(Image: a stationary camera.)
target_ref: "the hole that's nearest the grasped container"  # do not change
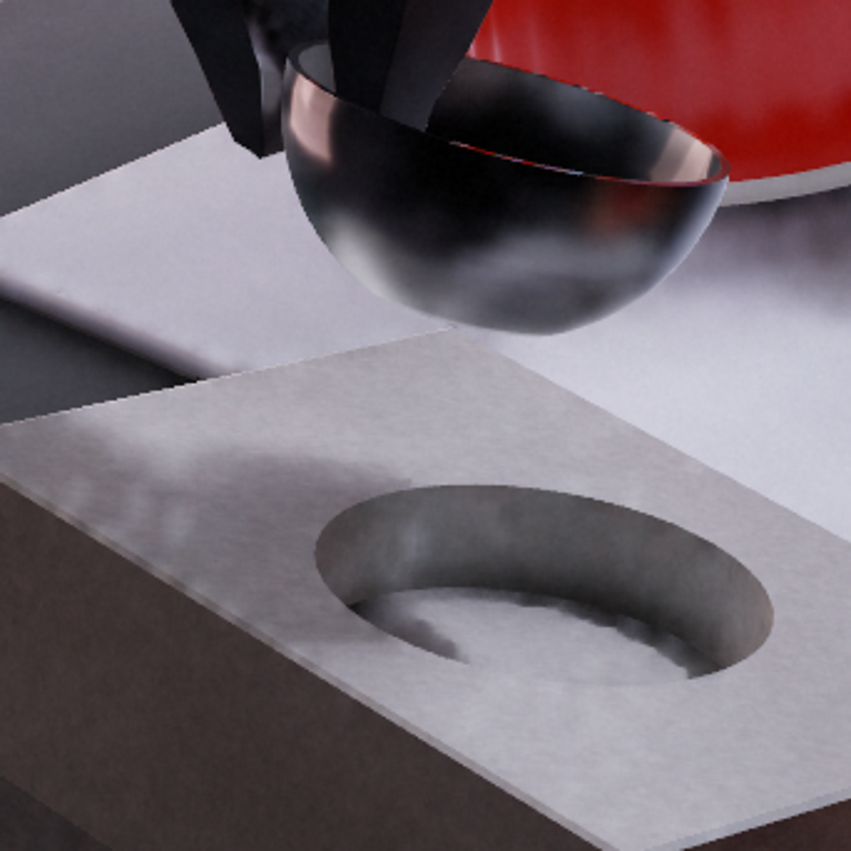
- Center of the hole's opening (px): [544, 581]
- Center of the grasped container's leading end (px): [459, 299]
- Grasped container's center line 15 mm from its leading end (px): [493, 173]
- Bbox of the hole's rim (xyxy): [316, 484, 774, 685]
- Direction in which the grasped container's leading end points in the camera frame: [-0.24, 0.93, 0.26]
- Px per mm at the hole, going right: 8.9
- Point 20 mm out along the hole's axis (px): [570, 420]
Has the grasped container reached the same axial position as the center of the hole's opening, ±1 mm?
No
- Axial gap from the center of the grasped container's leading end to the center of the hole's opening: 29.5 mm
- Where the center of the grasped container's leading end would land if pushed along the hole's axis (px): [422, 536]
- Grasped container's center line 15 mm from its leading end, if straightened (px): [478, 175]
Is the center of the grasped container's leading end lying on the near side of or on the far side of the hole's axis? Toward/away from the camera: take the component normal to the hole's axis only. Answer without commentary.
Far side
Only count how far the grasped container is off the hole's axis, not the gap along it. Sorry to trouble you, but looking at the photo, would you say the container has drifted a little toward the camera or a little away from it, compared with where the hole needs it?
away
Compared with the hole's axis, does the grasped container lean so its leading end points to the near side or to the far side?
Near side
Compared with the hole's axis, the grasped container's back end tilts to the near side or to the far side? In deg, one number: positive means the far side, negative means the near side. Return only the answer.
8
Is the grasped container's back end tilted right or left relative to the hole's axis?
Right
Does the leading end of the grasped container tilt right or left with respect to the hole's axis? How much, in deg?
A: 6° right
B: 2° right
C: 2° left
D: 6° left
D
